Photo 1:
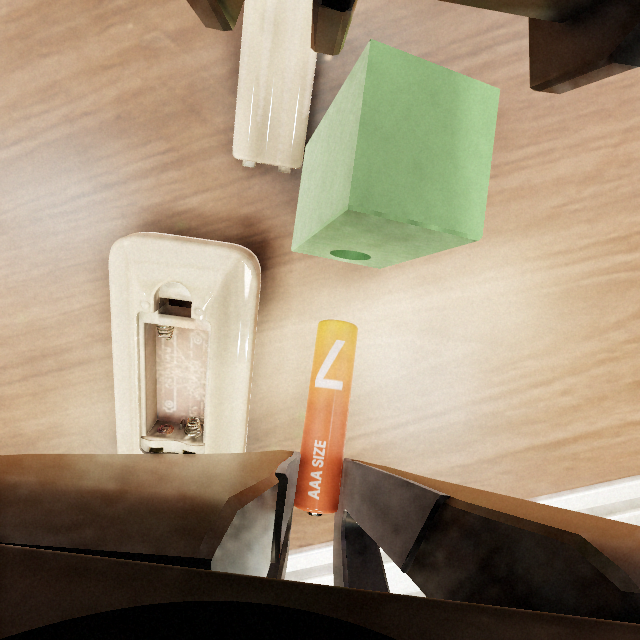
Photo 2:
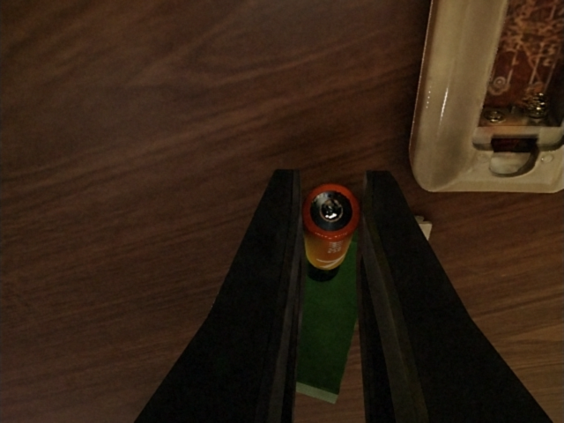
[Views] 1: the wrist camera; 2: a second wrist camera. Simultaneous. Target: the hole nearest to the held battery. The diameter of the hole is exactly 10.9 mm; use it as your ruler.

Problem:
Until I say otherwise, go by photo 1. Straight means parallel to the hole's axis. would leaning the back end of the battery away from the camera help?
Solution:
yes
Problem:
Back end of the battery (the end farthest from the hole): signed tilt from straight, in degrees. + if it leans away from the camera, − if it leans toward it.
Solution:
-12°
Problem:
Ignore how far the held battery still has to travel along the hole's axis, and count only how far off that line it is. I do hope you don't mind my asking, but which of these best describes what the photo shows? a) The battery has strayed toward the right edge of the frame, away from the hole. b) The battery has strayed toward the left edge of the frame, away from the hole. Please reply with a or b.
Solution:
b
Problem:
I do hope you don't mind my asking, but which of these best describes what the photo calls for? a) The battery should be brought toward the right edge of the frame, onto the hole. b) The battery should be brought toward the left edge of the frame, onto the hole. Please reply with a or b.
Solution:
a
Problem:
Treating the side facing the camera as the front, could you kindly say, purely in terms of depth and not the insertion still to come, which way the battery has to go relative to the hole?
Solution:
Toward the back
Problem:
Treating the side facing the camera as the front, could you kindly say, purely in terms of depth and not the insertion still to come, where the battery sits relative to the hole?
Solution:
In front of it
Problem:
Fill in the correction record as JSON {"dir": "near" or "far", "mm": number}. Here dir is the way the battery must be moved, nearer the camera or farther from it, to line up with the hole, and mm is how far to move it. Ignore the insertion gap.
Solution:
{"dir": "far", "mm": 3}
